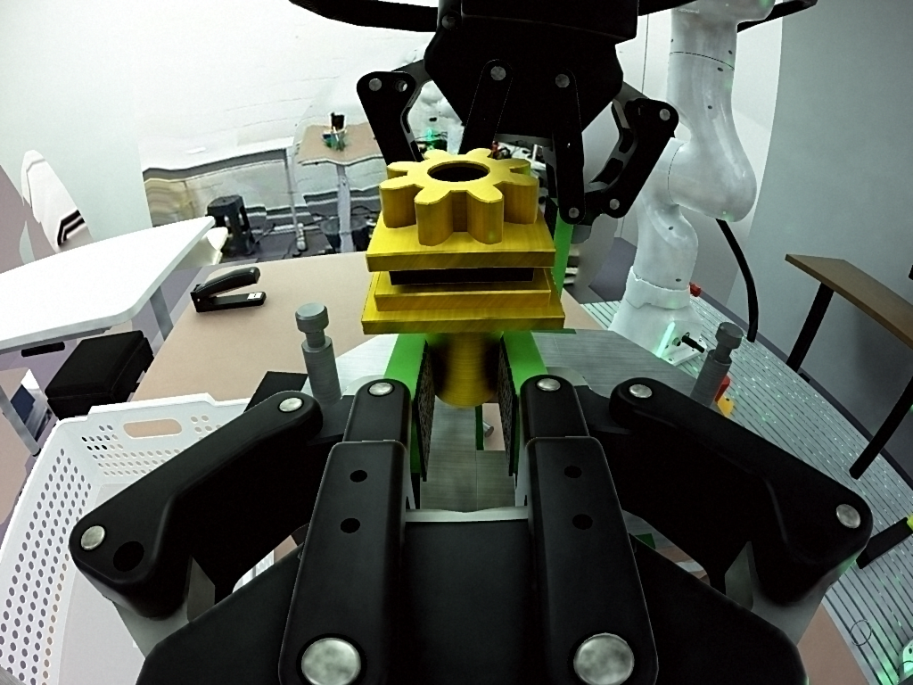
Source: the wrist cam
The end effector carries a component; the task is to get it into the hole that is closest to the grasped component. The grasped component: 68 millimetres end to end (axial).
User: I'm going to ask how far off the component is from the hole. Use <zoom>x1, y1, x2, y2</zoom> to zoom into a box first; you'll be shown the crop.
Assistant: <zoom>240, 90, 660, 510</zoom>
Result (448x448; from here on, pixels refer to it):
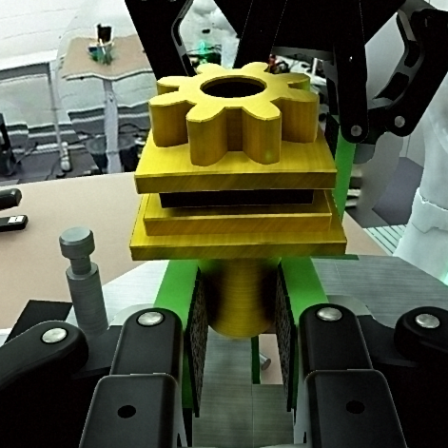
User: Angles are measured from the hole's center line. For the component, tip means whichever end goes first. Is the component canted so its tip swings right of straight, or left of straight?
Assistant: Right
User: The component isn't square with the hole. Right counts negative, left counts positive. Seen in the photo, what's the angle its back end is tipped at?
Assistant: 1.9°
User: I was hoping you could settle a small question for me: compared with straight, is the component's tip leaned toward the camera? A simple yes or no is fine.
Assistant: No
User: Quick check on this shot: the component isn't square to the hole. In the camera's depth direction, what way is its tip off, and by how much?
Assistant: Away from the camera, 12.1°
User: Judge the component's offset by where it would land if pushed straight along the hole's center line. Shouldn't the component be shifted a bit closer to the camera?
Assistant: No
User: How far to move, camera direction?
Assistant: 4 mm away from the camera.
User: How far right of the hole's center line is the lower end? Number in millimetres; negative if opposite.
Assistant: -22
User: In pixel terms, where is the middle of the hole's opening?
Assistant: (307, 341)
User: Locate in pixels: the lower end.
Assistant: (240, 309)
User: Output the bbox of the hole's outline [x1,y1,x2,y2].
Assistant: [249, 304, 372, 383]
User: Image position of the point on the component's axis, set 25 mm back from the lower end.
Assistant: (238, 247)
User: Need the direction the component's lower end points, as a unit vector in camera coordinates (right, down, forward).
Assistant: [0.04, 0.70, 0.71]
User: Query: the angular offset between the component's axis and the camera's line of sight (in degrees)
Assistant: 39.2
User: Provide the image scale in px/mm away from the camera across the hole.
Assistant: 2.1
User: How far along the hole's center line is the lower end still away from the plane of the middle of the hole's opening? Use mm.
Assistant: 13 mm
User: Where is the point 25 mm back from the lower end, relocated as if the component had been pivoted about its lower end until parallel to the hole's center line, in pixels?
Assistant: (245, 235)
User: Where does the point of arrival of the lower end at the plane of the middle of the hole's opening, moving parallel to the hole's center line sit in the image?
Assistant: (238, 341)
